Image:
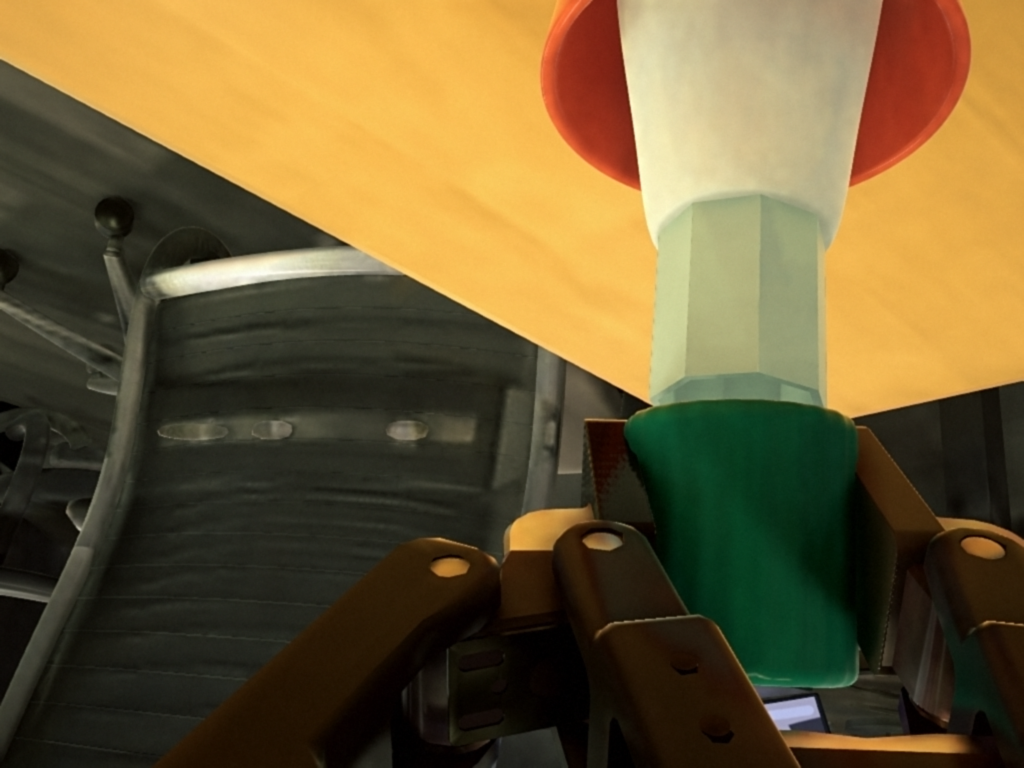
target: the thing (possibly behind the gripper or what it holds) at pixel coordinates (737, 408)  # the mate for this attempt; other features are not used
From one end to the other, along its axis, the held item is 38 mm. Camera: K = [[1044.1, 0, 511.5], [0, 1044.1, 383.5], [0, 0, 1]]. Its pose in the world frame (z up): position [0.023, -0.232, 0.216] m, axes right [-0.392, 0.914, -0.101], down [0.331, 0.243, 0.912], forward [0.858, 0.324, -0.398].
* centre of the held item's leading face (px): (738, 420)
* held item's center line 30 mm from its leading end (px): (738, 621)
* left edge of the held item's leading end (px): (625, 419)
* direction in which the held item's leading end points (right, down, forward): [0.05, -0.97, 0.22]
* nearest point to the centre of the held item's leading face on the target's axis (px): (736, 445)
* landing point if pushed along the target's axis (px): (738, 382)
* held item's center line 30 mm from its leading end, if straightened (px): (734, 616)
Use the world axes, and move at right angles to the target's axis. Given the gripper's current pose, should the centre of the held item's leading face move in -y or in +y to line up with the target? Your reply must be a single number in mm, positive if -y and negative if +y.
-5.8
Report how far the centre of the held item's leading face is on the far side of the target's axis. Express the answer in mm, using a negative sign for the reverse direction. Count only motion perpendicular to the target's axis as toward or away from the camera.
-10.6
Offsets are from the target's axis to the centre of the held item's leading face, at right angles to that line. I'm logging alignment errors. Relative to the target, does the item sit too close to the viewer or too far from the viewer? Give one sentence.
It sits too close to the viewer.
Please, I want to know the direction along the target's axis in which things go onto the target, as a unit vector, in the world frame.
[0.00, 0.00, -1.00]
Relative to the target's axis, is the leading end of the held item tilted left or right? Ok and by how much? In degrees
left, 1°
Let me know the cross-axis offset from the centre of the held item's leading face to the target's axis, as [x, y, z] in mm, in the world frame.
[8.8, 5.8, 0.0]
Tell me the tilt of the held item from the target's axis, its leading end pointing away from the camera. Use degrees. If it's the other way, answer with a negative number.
-11
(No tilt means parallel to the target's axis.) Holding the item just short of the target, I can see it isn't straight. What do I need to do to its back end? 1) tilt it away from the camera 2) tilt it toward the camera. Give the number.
2
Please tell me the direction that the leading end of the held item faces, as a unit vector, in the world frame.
[-0.15, -0.12, -0.98]
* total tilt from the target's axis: 11°
